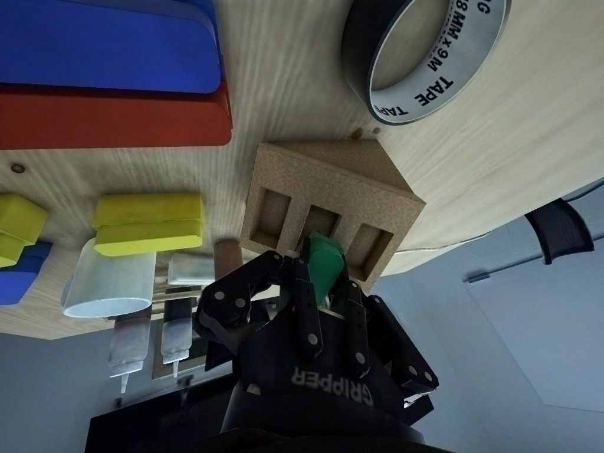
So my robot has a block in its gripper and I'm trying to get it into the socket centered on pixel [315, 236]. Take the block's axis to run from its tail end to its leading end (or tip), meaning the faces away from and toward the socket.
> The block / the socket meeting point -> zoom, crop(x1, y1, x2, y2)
crop(250, 170, 400, 320)
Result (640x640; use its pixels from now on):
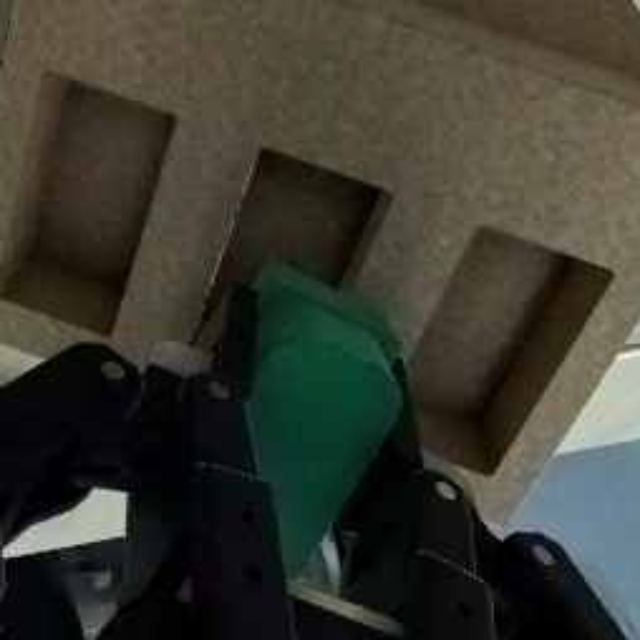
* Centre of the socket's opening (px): (280, 285)
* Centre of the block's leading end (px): (264, 398)
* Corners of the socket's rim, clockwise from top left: (258, 144), (395, 193), (300, 408), (181, 365)
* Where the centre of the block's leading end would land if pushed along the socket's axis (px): (271, 365)
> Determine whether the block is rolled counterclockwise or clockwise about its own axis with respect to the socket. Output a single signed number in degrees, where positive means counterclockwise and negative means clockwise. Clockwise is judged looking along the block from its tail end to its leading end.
-9
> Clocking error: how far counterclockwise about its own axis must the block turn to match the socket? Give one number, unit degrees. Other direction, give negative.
9
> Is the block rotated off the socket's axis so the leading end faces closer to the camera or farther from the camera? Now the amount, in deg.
Farther, 13°
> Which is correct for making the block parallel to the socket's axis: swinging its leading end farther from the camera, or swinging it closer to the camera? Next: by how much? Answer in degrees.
Closer, 13°
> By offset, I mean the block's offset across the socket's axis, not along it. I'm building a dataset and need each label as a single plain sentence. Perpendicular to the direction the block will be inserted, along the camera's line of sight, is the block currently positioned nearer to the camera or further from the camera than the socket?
It is positioned further from the camera.
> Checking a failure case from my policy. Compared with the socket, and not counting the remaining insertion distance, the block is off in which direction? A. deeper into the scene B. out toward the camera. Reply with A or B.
A
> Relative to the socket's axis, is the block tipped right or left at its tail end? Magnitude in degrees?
Right, 9°
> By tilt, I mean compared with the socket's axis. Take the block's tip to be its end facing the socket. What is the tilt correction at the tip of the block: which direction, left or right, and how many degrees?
Right, 9°
